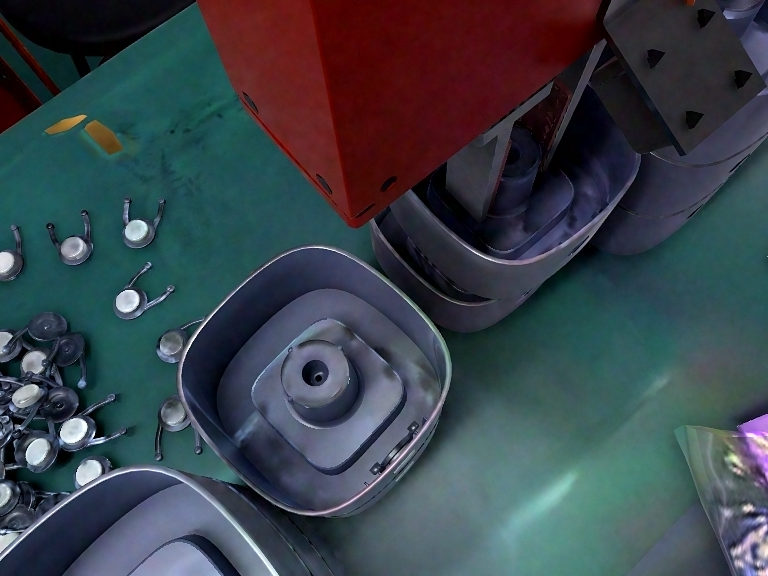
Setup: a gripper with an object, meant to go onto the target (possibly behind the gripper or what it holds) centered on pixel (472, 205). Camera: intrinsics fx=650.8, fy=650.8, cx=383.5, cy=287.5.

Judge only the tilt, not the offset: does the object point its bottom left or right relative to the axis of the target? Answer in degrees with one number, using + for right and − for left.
-1
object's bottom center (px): (494, 197)
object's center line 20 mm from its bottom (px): (501, 174)
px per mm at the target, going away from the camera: 2.1
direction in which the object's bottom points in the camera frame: [0.03, 0.31, 0.95]
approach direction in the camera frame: [0.03, 0.34, 0.94]
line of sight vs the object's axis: 27°
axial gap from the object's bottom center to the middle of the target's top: 8.5 mm
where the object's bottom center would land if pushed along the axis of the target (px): (492, 206)
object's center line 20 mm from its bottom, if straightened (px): (501, 173)
